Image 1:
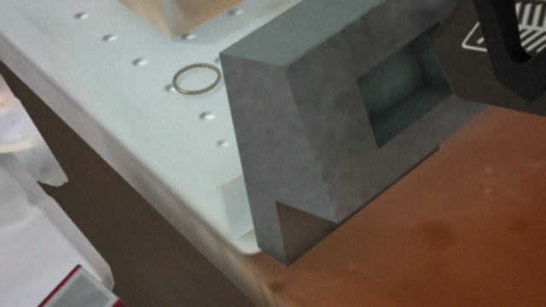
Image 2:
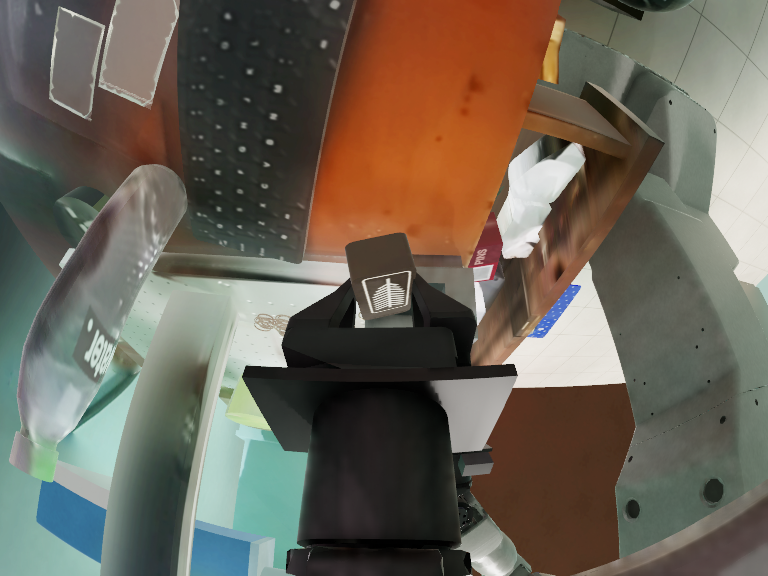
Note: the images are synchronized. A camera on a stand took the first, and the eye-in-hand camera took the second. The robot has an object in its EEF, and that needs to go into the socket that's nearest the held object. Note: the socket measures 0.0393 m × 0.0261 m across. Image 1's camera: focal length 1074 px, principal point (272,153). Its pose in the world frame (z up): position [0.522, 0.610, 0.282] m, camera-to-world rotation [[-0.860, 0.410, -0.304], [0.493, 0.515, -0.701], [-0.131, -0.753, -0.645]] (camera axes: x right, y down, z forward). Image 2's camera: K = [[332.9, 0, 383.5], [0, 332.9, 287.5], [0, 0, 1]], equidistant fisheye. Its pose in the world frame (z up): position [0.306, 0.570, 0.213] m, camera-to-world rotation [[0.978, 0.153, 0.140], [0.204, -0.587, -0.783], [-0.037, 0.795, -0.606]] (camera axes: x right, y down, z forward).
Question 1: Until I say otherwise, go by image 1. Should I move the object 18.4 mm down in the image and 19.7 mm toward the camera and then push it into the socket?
No. Twist the object 14 degrees clockwise, as seen from its rear end. Then make that move, and push it straight in.
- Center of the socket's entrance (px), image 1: (409,84)
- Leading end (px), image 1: (464,36)
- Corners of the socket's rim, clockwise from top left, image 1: (355,79), (439,20), (457,89), (378,149)
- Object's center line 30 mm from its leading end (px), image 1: (537,46)
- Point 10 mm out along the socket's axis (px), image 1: (431,88)
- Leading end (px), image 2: (383,302)
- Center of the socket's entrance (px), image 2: (419,298)
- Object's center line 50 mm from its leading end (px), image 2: (380,274)
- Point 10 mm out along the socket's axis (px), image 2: (420,294)
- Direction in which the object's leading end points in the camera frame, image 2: [0.04, 0.37, 0.93]
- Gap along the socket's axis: 1.8 mm
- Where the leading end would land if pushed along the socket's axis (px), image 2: (383,303)
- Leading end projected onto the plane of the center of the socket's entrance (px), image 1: (459,36)
